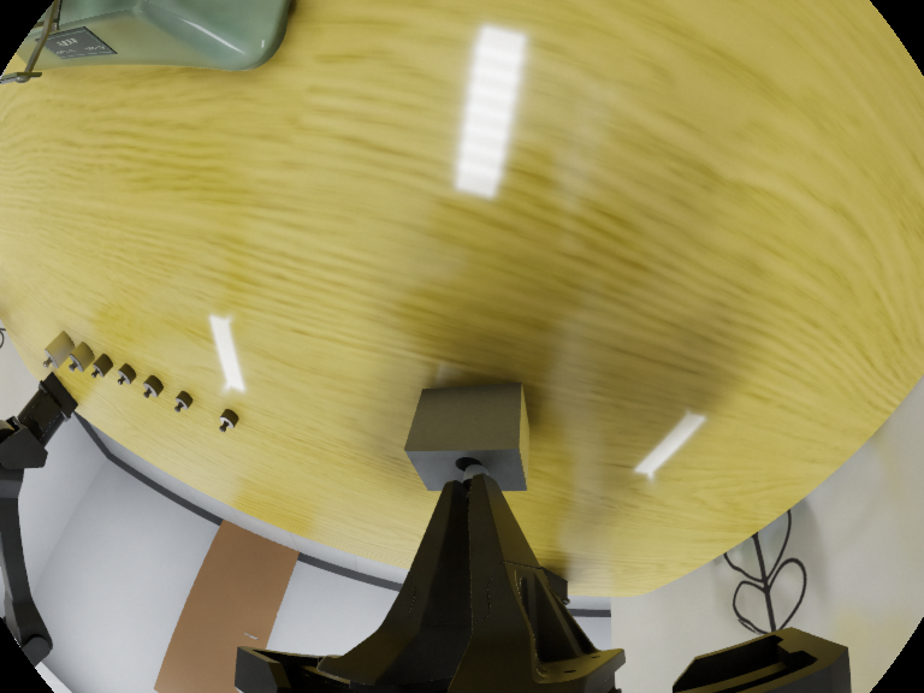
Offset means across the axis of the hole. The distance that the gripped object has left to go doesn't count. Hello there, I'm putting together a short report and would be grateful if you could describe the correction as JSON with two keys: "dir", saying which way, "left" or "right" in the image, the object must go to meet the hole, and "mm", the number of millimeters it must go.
{"dir": "left", "mm": 3.4}

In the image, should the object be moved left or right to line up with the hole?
Left

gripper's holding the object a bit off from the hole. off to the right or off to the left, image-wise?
to the right

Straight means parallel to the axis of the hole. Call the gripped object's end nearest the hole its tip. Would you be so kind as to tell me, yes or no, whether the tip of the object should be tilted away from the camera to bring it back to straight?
No
